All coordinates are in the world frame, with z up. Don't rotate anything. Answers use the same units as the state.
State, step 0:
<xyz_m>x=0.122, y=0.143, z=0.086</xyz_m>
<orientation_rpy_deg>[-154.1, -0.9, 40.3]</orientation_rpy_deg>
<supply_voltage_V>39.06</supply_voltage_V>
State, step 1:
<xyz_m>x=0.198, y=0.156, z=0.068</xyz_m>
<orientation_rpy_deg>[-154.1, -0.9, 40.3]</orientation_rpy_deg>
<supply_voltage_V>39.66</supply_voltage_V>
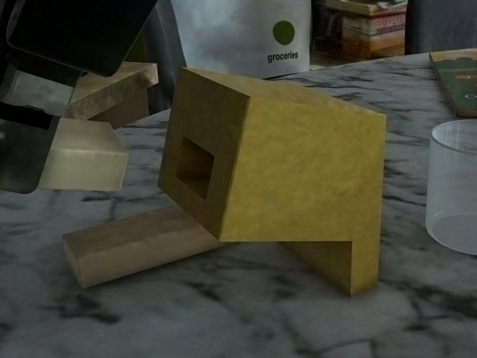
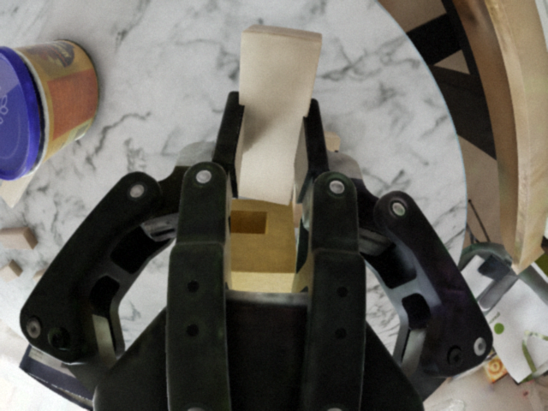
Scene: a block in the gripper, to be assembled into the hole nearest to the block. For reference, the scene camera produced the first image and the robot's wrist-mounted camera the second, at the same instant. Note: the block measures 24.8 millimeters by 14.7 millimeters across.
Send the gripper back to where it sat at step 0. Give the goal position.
x=0.122, y=0.143, z=0.086
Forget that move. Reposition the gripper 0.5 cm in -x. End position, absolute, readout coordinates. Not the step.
x=0.193, y=0.156, z=0.068
